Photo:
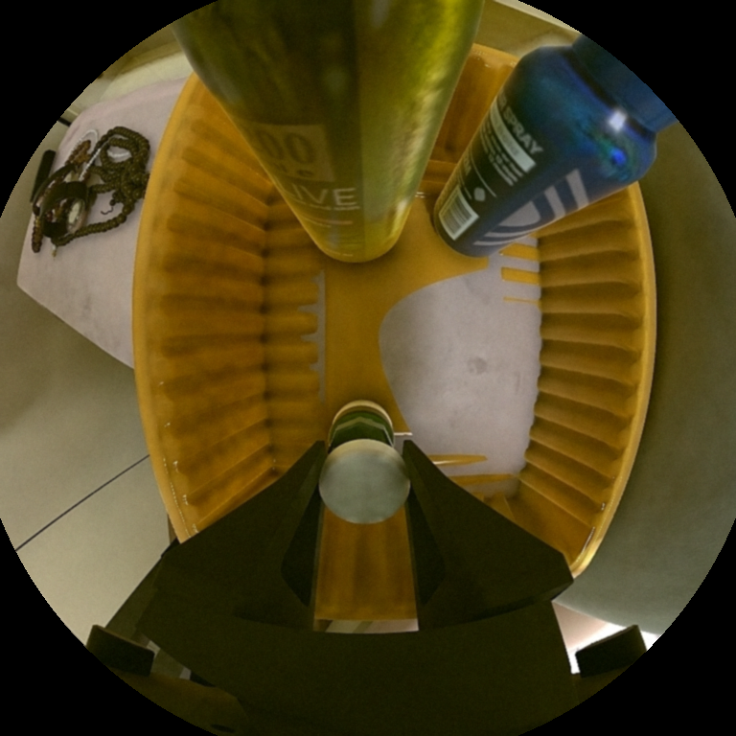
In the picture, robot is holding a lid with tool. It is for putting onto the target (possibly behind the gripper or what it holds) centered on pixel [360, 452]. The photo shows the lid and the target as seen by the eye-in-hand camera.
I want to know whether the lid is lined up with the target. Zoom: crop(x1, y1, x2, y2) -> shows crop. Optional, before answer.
crop(310, 410, 460, 560)
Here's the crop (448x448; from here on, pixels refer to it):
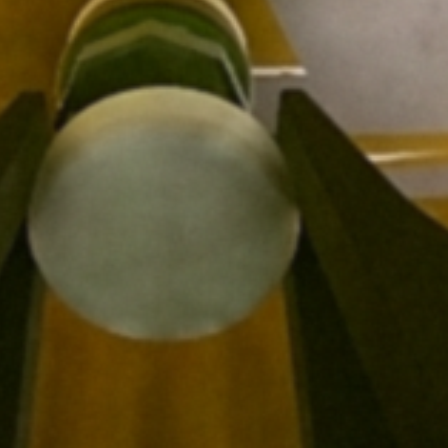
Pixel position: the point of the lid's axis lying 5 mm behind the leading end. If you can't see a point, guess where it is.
(163, 223)
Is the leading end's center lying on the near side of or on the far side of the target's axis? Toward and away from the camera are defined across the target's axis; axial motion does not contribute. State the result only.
far side
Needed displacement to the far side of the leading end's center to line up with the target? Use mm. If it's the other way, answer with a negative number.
-5.4
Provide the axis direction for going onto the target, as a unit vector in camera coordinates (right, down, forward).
[0.00, -0.13, 0.99]
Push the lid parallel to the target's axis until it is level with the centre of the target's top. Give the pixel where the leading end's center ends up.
(164, 162)
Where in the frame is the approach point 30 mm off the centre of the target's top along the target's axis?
(146, 247)
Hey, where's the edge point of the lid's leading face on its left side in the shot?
(35, 196)
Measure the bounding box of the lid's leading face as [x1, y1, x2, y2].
[37, 85, 291, 303]
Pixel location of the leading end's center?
(163, 203)
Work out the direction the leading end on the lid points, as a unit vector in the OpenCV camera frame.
[0.00, -0.13, 0.99]
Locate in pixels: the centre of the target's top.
(152, 127)
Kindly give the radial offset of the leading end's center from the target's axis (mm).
5.7 mm
